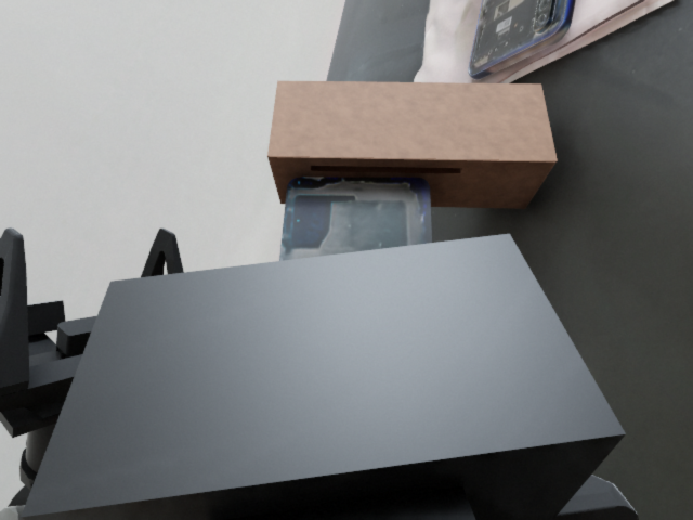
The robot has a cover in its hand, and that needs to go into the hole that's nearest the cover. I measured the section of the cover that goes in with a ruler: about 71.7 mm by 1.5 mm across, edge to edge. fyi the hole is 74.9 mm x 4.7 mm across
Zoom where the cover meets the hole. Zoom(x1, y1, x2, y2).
zoom(100, 60, 510, 470)
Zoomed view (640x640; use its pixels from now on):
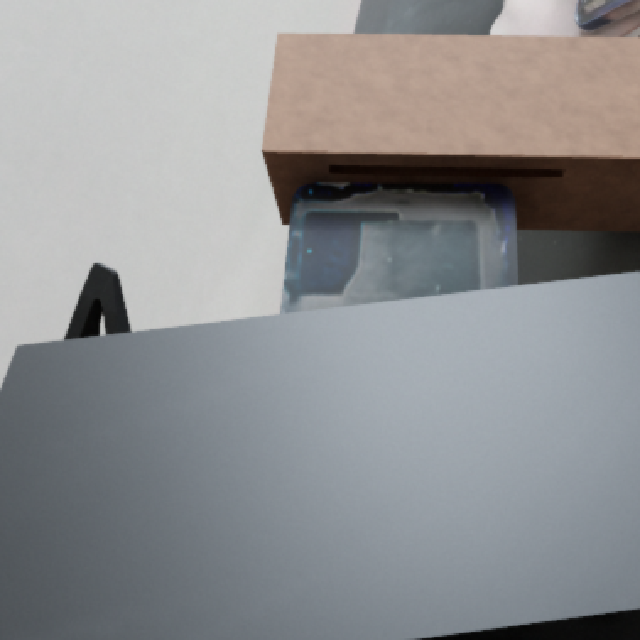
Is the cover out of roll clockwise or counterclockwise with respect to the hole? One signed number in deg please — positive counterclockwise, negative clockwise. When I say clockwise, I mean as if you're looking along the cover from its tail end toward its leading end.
1.4
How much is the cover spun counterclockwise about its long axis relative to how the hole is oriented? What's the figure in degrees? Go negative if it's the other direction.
1.4
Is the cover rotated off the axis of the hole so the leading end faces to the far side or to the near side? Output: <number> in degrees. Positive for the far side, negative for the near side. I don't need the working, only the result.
-0.3
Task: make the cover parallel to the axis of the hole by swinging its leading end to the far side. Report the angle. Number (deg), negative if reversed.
0.3
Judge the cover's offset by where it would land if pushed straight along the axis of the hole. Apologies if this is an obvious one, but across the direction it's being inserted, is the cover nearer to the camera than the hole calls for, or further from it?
further
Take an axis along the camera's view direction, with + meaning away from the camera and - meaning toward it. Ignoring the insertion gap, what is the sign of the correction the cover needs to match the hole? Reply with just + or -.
-
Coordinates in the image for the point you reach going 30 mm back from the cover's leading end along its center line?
[400, 264]
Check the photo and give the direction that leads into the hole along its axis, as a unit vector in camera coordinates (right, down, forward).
[0.03, -0.91, 0.42]
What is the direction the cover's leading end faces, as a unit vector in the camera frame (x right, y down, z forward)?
[0.02, -0.91, 0.42]
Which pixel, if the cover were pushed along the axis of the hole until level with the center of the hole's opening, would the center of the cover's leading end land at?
[401, 180]
